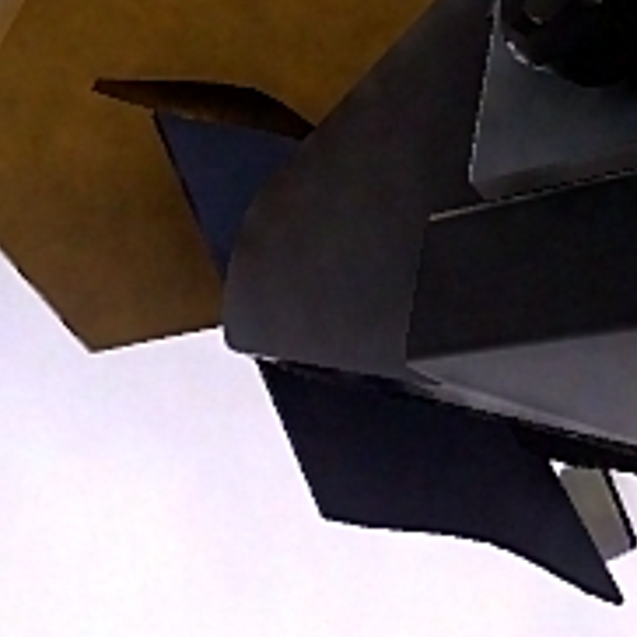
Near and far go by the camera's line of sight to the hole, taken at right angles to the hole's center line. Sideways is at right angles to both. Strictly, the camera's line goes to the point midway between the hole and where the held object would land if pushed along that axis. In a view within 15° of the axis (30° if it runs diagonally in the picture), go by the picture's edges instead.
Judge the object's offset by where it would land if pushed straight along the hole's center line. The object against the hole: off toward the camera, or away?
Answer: away

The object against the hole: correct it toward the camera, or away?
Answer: toward the camera

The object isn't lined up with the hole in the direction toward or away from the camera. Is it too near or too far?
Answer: Too far

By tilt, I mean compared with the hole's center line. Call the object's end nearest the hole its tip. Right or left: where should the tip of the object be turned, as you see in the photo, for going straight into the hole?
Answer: left

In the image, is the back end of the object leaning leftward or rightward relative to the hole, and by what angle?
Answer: Leftward, 3°

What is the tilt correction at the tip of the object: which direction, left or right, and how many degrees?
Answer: Left, 3°

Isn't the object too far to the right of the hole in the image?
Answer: Yes

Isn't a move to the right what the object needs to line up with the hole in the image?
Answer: No

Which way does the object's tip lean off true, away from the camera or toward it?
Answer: Away

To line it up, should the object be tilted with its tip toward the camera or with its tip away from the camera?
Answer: Tilt it 5° with its tip toward the camera.

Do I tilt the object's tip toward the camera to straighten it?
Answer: Yes.
